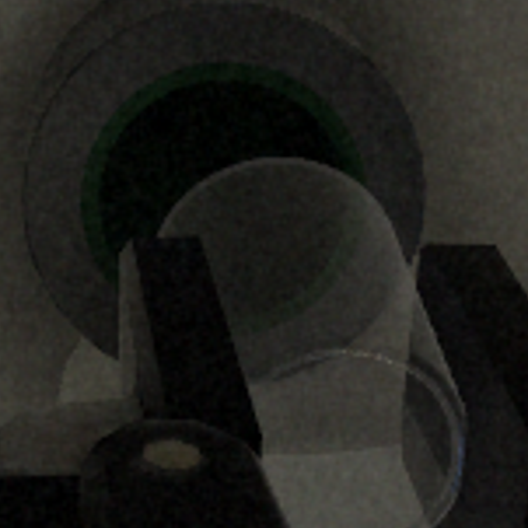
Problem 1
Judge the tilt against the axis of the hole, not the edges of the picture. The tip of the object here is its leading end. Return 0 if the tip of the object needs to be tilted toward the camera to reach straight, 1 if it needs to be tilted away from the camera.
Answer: 1
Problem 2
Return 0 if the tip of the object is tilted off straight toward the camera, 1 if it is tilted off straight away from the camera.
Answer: 0
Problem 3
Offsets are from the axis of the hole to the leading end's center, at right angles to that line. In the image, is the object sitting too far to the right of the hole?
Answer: Yes
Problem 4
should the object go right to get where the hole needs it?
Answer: no
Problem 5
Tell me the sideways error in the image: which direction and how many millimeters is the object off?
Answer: Right, 2.6 mm
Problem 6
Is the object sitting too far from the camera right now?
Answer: Yes
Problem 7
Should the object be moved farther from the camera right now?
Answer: No
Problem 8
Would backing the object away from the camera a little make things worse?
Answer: Yes
